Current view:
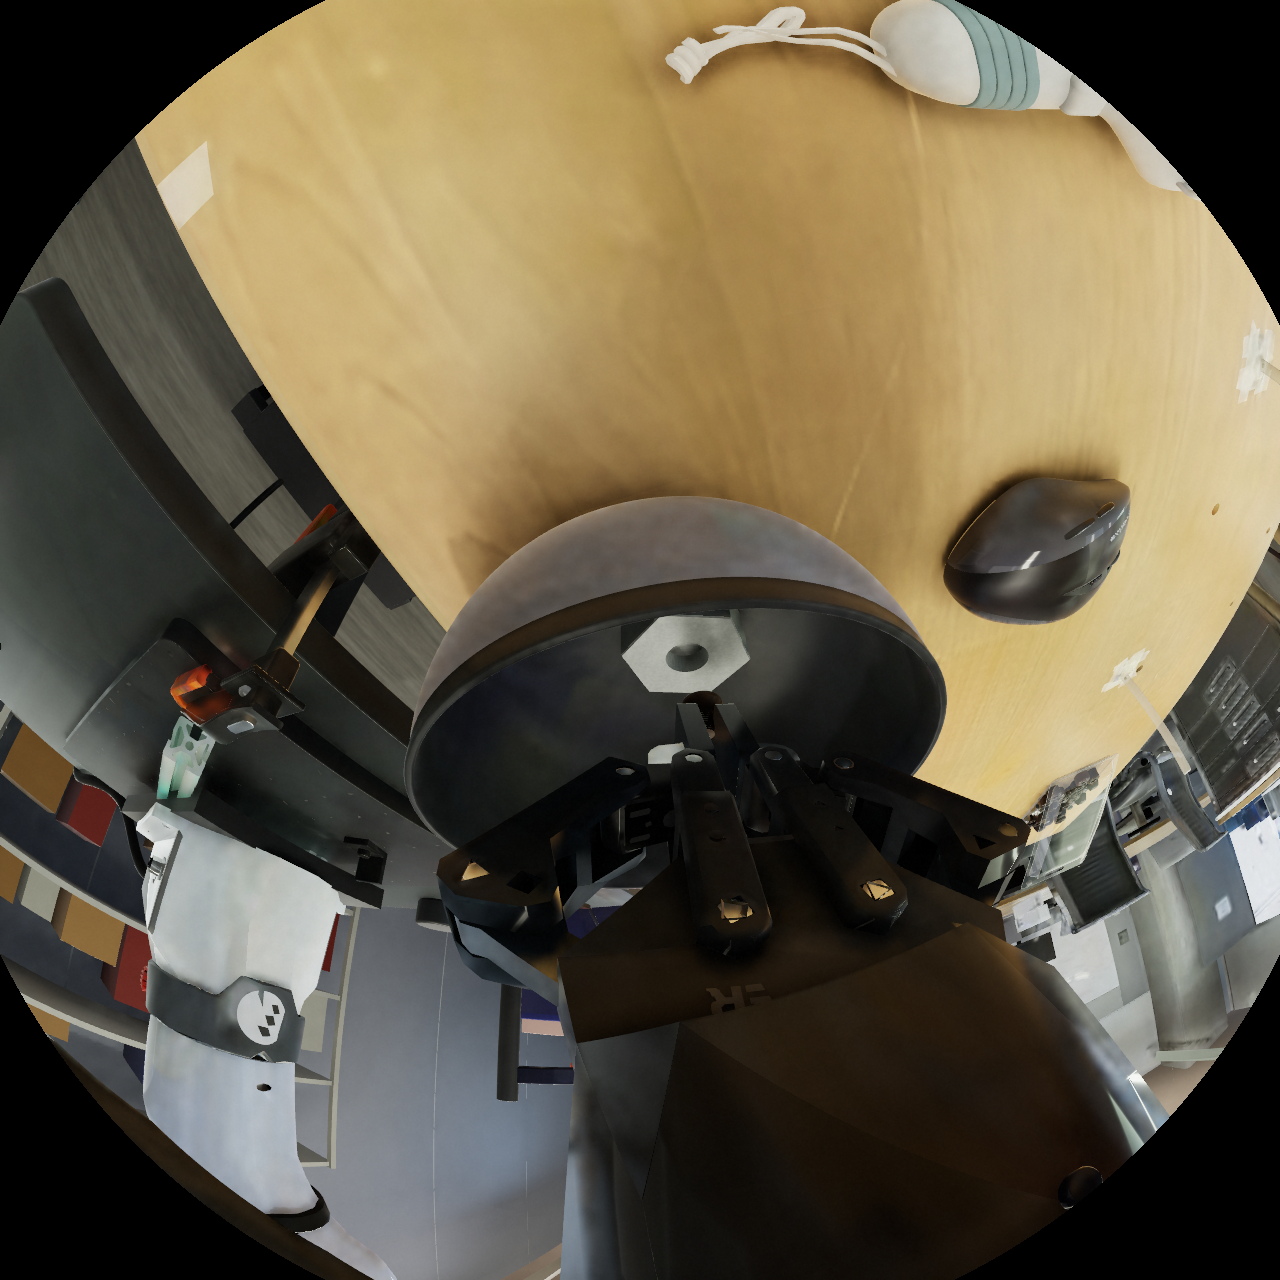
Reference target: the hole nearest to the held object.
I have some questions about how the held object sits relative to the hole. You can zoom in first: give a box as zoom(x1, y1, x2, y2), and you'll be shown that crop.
zoom(640, 610, 750, 720)
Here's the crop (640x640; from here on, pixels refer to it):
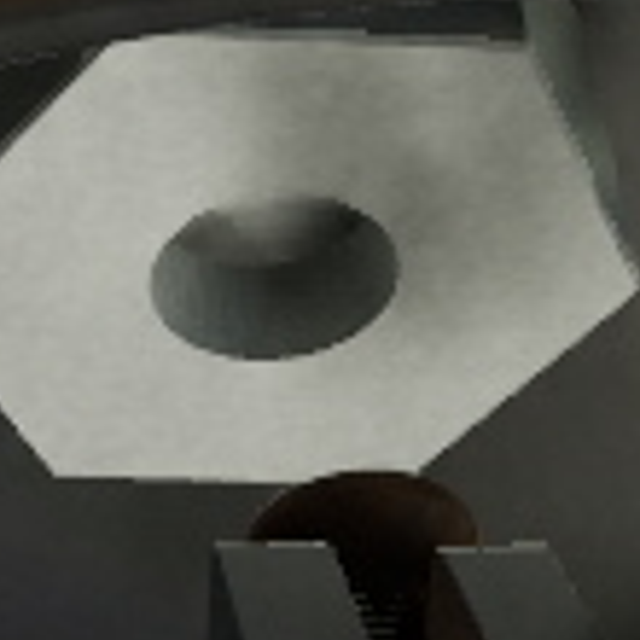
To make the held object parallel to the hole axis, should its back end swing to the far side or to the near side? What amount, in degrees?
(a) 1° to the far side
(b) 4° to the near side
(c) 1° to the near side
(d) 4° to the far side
d
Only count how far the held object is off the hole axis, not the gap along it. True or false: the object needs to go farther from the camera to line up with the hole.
False
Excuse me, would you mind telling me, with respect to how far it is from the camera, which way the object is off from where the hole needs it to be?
Too far from the camera
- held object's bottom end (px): (357,546)
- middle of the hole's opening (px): (274,279)
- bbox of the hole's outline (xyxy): [148, 193, 399, 360]
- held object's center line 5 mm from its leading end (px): (366,608)
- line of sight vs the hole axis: 49°
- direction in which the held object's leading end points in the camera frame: [-0.02, -0.67, 0.74]
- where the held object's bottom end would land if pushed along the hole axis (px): (333,357)
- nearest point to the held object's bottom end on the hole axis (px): (295,471)
